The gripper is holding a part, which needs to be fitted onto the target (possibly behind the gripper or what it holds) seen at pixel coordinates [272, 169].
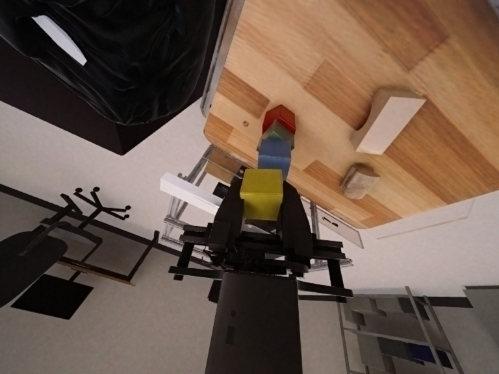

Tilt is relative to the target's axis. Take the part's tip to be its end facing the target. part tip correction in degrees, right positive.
4
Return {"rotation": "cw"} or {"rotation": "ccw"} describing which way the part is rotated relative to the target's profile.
{"rotation": "ccw"}
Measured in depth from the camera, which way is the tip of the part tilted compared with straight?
Away from the camera
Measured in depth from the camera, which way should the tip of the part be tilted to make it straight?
Toward the camera
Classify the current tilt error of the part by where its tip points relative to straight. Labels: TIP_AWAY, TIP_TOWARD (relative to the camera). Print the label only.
TIP_AWAY
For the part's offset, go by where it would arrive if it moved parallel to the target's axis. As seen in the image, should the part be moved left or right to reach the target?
Right
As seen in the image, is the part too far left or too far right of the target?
Too far left
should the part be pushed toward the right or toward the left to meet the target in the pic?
toward the right
